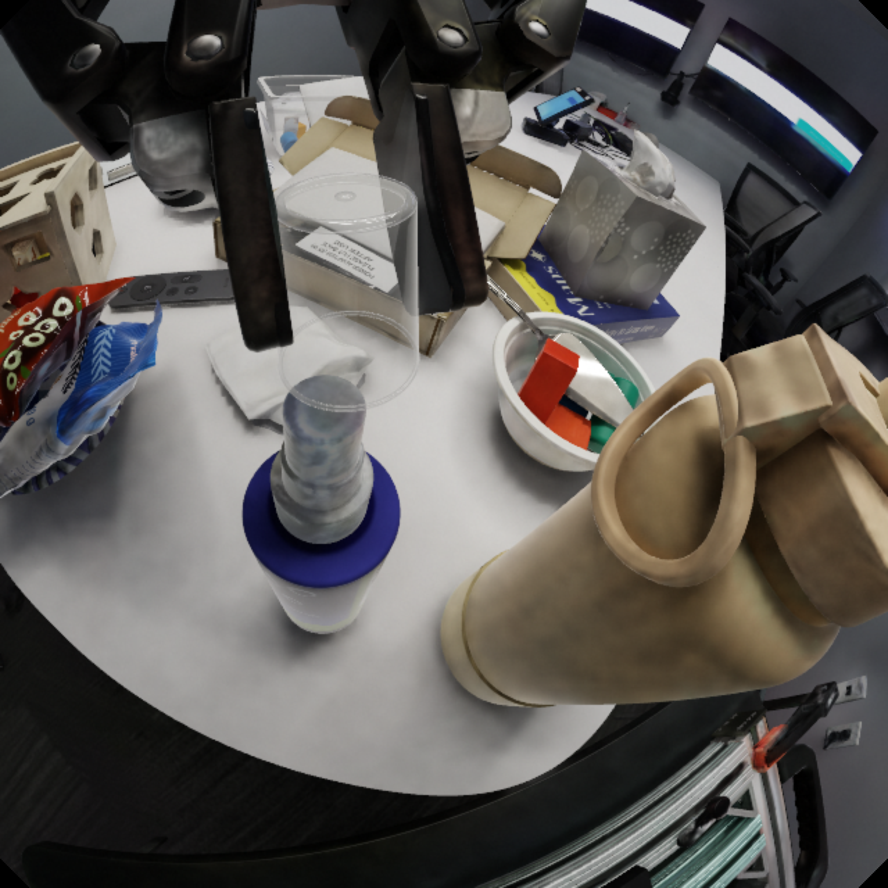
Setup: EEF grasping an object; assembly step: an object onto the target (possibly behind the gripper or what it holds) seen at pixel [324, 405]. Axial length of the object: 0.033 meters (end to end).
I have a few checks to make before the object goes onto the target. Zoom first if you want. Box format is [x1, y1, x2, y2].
[160, 180, 510, 530]
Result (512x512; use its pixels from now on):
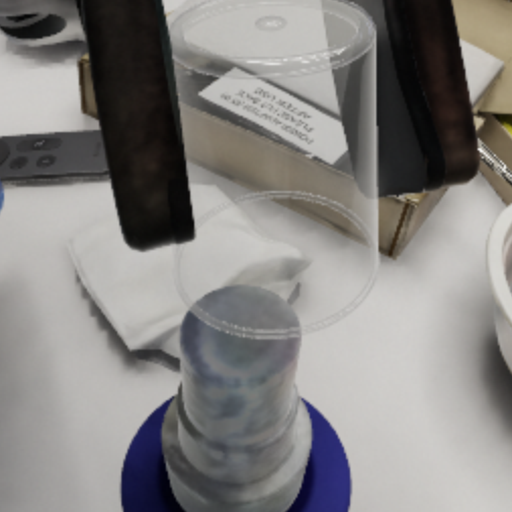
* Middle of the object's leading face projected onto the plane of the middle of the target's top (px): [270, 306]
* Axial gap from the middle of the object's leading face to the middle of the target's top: 10 mm
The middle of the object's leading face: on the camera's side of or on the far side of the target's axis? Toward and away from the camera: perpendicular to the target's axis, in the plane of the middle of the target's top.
Far side
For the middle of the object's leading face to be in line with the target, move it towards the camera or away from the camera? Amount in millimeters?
Towards, 5 mm
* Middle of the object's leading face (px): [275, 258]
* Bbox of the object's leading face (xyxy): [173, 194, 379, 340]
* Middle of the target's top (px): [240, 330]
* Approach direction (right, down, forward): [-0.26, 0.52, 0.81]
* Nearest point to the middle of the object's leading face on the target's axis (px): [242, 283]
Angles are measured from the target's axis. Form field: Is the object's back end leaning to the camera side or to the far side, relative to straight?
The back end leans 3° to the far side.
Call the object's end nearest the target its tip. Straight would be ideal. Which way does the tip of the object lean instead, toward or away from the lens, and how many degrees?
Toward the lens, 3°
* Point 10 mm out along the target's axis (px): [242, 283]
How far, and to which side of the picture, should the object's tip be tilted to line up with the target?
7° to the left
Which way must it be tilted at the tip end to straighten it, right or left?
left
